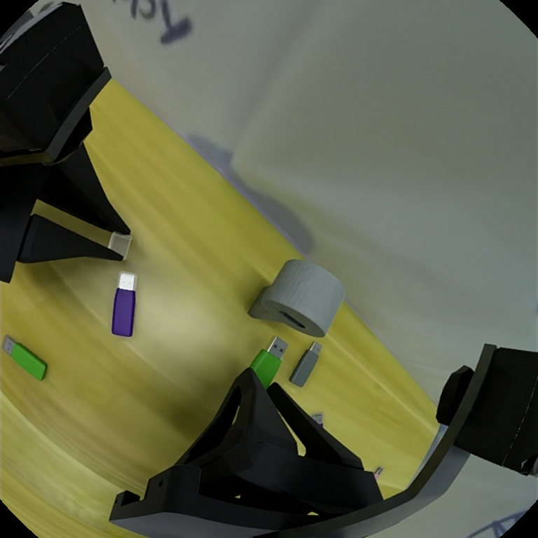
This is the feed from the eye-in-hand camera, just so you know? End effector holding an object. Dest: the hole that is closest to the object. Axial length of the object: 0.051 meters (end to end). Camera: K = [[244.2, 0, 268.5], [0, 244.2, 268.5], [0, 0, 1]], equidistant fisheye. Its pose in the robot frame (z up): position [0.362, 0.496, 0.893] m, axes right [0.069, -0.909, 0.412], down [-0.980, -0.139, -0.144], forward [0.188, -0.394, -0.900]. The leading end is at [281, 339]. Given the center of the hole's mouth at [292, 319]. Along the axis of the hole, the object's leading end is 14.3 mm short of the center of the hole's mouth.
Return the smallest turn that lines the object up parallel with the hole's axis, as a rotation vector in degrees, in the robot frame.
[0, -1, 0]

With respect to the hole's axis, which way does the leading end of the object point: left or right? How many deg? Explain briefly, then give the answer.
Leading end at [281, 339]
20 mm back along its center line: [265, 366]
If it were straight, that would be at [265, 366]
The difference has a component of 0.0 px left
At about 1.56 px/mm, that's 0.0 / 1.56 = 0.0 mm
Its tail end leans asin(0.0 / 20) = 0° that way
=> 0 degrees

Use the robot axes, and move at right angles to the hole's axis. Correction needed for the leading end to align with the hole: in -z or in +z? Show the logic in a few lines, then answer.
Move right ≈ -0.1 mm, along [-0.44, -0.78, 0.45]
Move away from the camera ≈ -4.7 mm, along [-0.22, -0.39, -0.89]
z: -0.1 × 0.45 + -4.7 × -0.89 = 4.1 mm
=> +z

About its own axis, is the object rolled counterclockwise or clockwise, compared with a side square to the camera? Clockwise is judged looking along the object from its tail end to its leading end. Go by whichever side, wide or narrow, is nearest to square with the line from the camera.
clockwise

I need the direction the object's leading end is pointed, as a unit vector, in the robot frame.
[0.87, -0.50, -0.02]

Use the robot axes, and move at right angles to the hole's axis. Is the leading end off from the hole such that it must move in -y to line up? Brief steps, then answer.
Move right ≈ -0.1 mm, along [-0.44, -0.78, 0.45]
Move away from the camera ≈ -4.7 mm, along [-0.22, -0.39, -0.89]
y: -0.1 × -0.78 + -4.7 × -0.39 = 1.9 mm
=> no

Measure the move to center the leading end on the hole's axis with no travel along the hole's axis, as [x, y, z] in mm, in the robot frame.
[1.1, 1.9, 4.1]

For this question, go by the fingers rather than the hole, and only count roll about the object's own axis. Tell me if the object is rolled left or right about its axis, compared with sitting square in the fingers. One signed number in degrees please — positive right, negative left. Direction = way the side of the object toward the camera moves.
9
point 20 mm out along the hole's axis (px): [276, 346]
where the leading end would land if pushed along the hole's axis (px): [291, 321]
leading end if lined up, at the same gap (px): [281, 338]
